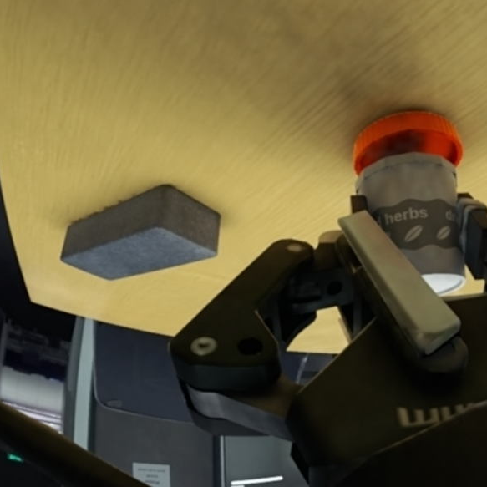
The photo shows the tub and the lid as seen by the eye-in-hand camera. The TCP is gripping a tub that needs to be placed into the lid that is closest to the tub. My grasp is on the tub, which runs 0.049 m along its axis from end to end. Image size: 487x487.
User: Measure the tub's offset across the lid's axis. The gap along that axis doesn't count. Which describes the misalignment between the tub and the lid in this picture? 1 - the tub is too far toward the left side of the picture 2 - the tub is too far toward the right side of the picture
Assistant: 1
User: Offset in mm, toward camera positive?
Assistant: 3.0 mm
